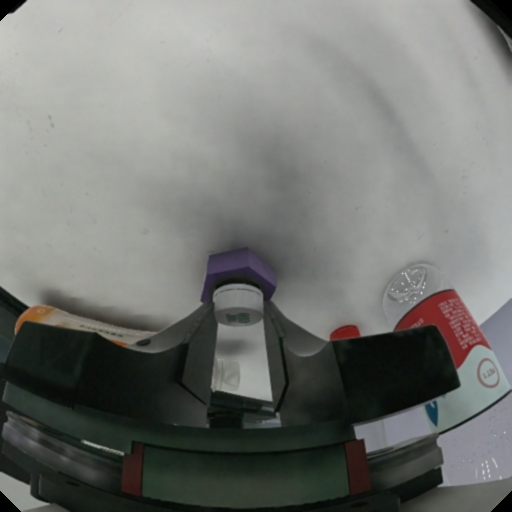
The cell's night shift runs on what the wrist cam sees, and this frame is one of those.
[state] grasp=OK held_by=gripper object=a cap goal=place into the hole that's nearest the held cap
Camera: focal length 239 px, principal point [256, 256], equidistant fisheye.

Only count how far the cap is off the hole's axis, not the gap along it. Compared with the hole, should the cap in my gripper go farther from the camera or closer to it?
It should go farther from the camera.
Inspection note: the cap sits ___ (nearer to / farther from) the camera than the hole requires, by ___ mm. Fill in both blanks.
Nearer to, 3.3 mm
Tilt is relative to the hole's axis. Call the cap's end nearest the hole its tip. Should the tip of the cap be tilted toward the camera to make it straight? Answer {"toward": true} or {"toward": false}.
{"toward": false}
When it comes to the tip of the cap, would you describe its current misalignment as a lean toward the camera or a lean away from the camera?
Toward
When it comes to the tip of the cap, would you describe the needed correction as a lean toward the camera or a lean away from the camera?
Away
